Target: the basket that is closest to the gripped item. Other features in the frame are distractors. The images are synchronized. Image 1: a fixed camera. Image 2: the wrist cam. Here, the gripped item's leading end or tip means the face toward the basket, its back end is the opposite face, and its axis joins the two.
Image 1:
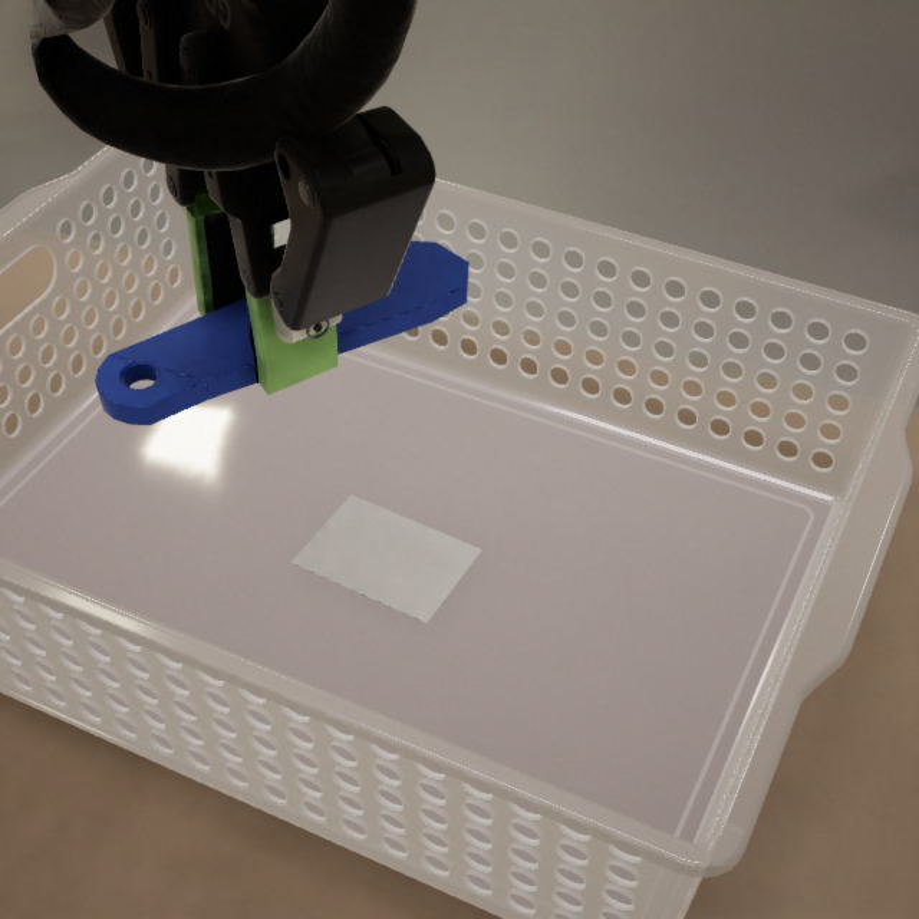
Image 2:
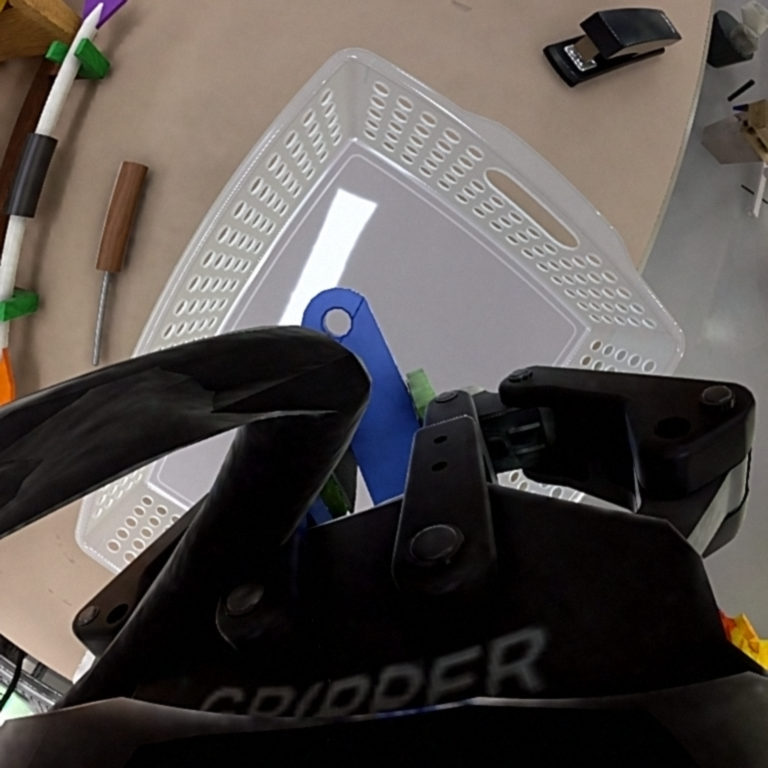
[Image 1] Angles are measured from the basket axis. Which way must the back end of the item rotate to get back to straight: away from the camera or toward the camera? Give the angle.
Away from the camera, 5°

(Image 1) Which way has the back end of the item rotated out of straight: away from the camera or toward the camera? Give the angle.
Toward the camera, 5°

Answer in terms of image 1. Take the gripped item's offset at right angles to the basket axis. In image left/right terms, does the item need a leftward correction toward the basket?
No

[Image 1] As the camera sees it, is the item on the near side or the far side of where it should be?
the far side

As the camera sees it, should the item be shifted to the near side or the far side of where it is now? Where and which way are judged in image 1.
the near side
